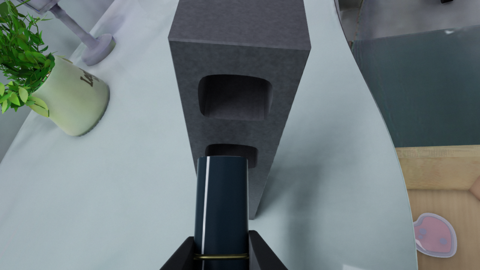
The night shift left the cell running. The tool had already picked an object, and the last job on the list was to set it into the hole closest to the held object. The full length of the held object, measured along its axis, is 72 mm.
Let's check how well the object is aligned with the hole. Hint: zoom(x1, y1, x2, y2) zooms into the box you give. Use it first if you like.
zoom(100, 10, 360, 270)
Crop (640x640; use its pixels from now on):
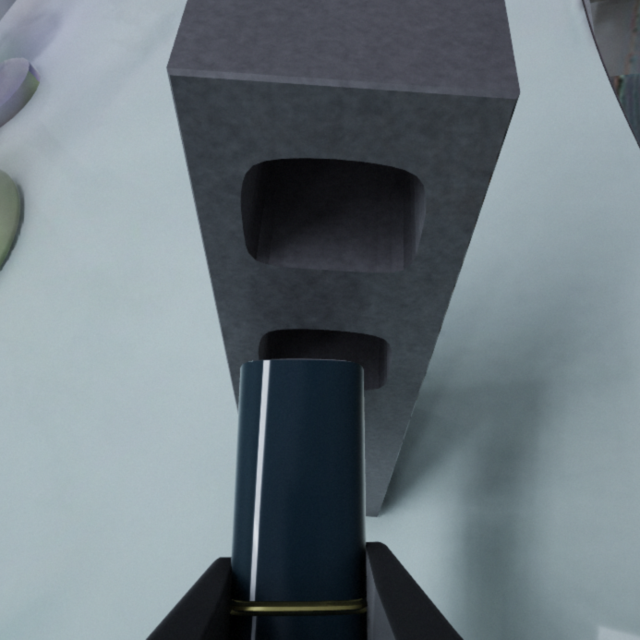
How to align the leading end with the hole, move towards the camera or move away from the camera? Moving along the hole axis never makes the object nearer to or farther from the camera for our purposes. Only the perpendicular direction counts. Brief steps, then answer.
Leading end at [302, 371], hole at [324, 361]
Gap along the axis ≈ 6.1 mm
Pushed straight in, it lands at [305, 340]
Its miss has a component of 19.0 px towards the camera
Scale that way ≈ 2.67 px/mm
Offset = 19.0 / 2.67 = 7.1 mm
Answer: Away
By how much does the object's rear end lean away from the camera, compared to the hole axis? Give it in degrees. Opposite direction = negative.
14
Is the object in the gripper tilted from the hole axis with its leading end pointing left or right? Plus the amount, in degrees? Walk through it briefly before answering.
Leading end at [302, 371]
30 mm back along its center line: [299, 554]
If it were straight, that would be at [287, 549]
The difference has a component of 12.2 px right
At about 6.47 px/mm, that's 12.2 / 6.47 = 1.9 mm
Its rear end leans asin(1.9 / 30) = 4° that way, so its leading end points left
Answer: Left, 4°
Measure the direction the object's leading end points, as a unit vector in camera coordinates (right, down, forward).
[0.00, -0.95, 0.33]
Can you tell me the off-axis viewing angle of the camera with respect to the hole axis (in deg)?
61°
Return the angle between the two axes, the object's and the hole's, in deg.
15°
